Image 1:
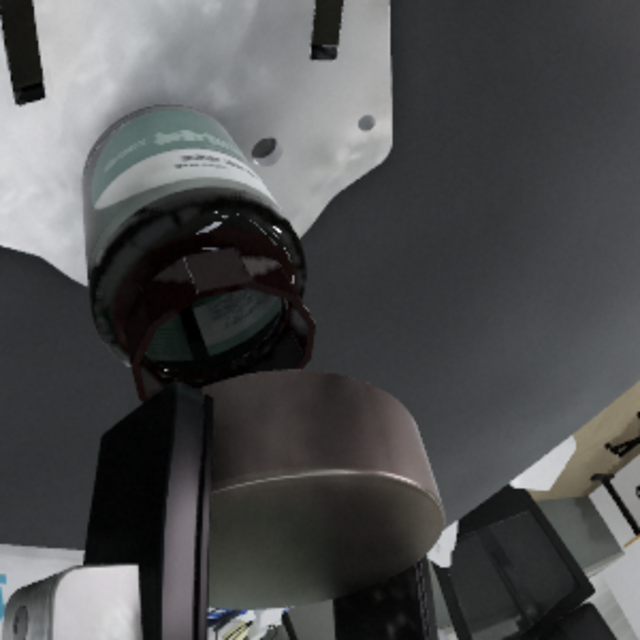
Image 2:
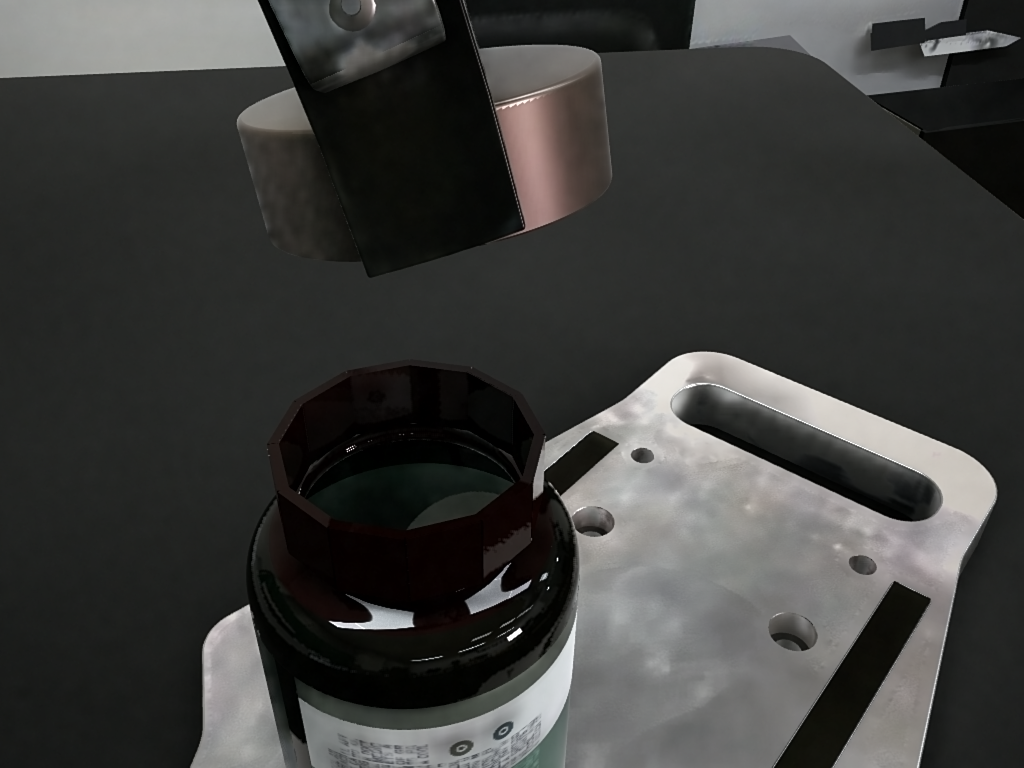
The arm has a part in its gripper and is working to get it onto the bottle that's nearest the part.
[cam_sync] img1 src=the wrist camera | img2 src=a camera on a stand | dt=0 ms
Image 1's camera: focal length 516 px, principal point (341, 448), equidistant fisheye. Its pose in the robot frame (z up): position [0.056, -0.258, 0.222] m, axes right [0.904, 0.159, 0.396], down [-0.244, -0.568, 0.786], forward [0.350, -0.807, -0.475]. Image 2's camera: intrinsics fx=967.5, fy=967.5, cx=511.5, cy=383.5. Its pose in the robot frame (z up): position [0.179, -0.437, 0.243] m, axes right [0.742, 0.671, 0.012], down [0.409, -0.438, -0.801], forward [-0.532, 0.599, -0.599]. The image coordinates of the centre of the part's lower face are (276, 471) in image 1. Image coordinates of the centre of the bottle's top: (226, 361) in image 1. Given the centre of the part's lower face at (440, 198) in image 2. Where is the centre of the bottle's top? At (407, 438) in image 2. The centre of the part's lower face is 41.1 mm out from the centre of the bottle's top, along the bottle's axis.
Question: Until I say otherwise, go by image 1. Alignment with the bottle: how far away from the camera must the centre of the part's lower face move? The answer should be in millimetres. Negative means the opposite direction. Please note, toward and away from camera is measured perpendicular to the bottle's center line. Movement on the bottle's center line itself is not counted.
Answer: 12
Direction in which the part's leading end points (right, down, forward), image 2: [0.15, 0.88, 0.45]
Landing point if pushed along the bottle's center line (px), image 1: (218, 327)
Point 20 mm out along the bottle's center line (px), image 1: (250, 421)
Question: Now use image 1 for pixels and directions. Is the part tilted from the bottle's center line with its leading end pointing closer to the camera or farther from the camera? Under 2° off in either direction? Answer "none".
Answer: Farther
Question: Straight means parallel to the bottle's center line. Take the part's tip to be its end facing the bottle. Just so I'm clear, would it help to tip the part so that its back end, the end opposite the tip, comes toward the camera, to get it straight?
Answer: No
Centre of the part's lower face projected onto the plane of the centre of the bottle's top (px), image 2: (447, 404)
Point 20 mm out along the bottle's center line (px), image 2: (400, 344)
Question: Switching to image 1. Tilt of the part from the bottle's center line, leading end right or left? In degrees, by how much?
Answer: Right, 13°
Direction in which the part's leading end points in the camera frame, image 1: [-0.18, -0.81, 0.56]
